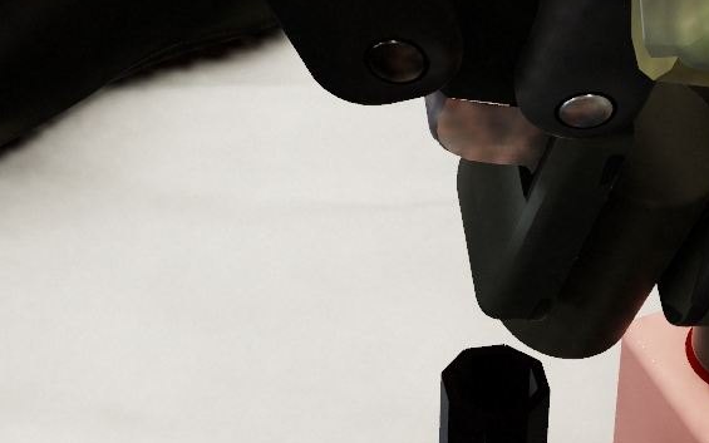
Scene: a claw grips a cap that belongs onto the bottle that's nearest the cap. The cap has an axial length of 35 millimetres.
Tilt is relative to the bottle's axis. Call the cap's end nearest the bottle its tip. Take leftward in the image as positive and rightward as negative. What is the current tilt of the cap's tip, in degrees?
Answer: 14°

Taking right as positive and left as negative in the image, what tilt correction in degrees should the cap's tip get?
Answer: 14°

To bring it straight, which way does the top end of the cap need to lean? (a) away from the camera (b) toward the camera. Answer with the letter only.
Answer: a

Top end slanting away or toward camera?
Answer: toward

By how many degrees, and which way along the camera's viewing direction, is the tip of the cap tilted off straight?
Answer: 16° away from the camera

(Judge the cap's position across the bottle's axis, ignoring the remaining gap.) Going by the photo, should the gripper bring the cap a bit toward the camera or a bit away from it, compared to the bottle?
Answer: A bit toward the camera, 3 mm.

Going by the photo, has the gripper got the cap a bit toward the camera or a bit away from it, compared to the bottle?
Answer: A bit away from the camera, 3 mm.

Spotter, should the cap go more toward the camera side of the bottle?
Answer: Yes

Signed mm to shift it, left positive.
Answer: 7 mm

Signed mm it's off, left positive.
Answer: -7 mm
